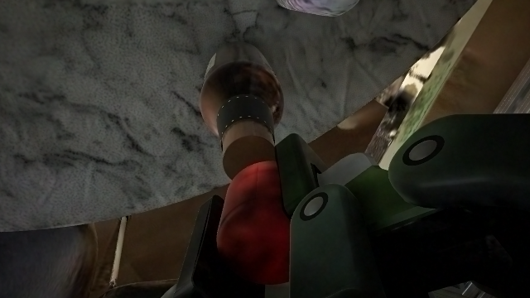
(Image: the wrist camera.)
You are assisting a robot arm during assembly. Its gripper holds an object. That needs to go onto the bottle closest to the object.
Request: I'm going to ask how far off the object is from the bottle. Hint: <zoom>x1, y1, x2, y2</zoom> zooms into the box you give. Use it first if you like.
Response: <zoom>170, 98, 370, 298</zoom>
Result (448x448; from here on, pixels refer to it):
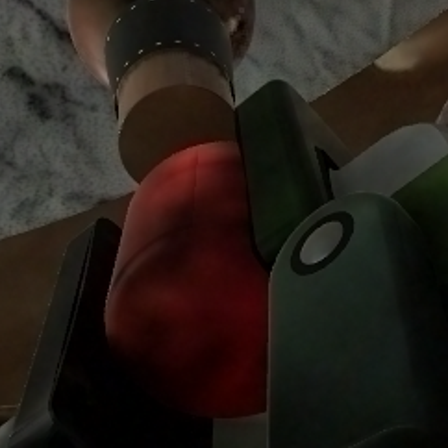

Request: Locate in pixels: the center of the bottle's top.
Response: [180, 143]

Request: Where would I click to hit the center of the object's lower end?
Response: [225, 230]

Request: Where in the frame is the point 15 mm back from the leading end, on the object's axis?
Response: [229, 303]

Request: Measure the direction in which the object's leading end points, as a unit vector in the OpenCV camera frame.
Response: [-0.01, -0.41, 0.91]

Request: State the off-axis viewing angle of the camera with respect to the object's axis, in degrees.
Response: 32.4

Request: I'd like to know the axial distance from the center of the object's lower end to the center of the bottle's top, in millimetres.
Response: 33.9

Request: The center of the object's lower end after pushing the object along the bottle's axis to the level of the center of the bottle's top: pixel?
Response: [203, 123]

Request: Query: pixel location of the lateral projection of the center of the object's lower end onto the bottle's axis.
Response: [196, 255]

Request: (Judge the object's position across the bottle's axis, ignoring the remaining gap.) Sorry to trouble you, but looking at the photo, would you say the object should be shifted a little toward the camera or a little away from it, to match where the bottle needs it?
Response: away
